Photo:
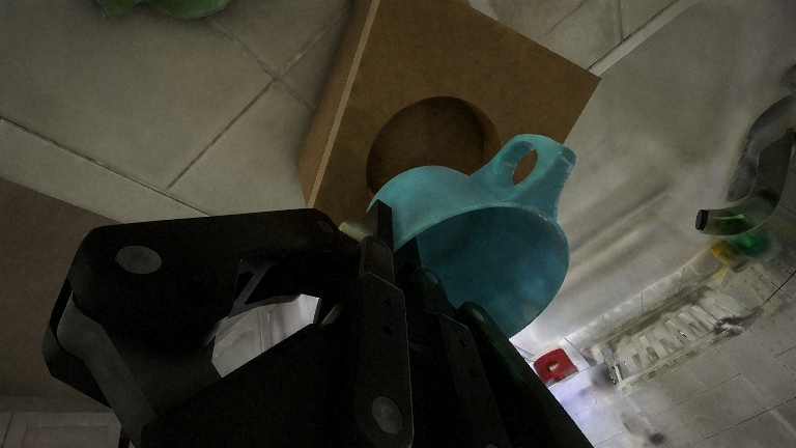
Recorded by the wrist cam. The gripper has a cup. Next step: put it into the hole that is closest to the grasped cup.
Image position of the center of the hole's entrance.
(435, 170)
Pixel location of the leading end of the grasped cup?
(421, 216)
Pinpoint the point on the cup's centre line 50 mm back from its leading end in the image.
(454, 277)
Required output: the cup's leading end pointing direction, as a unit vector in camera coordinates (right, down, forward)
[-0.25, -0.59, 0.77]
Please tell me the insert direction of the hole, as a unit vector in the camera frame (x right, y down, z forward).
[-0.19, -0.47, 0.86]
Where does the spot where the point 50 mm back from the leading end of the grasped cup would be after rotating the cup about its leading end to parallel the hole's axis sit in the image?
(449, 266)
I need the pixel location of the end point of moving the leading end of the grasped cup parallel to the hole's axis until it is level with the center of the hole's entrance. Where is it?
(417, 209)
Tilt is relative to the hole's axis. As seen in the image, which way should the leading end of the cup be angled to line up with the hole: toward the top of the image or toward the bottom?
bottom
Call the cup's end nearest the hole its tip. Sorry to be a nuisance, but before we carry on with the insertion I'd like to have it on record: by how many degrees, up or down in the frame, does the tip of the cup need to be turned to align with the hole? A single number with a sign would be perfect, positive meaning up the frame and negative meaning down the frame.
-8°
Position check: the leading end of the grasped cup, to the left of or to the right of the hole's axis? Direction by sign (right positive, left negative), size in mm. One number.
-10.0
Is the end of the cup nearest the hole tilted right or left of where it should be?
left
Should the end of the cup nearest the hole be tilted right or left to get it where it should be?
right
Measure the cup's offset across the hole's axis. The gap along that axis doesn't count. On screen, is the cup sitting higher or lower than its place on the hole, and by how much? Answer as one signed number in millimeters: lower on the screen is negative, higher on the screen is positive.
-23.8 mm
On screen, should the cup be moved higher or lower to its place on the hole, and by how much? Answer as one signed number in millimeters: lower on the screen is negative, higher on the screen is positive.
+23.8 mm
